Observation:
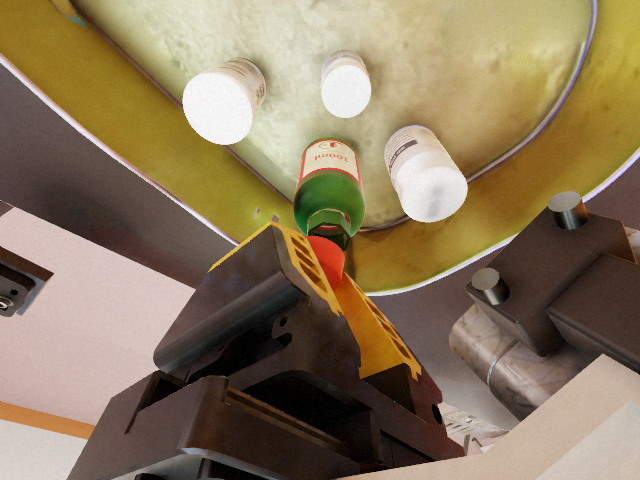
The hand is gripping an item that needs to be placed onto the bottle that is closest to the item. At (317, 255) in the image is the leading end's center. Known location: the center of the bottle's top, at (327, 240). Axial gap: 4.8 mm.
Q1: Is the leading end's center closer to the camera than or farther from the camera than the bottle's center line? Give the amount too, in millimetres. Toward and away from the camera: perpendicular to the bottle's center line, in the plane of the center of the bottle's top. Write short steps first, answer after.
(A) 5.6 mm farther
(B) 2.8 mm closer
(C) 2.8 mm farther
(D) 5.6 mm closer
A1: Leading end at (317, 255), bottle at (327, 240)
Gap along the axis ≈ 4.8 mm
Pushed straight on, it lands at (317, 248)
Its miss has a component of 8.7 px farther from the camera
Scale that way ≈ 1.55 px/mm
Offset = 8.7 / 1.55 = 5.6 mm
Final answer: A
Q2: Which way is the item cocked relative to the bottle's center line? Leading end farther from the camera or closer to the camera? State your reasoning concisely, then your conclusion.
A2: If it were straight, the item would be seen about 42° from end-on
It's seen about 50° from end-on
Its rear end leans 50 - 42 = 8° farther from the camera, so its leading end points closer to the camera
Final answer: Closer
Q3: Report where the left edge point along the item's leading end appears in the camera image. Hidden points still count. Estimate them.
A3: (289, 250)
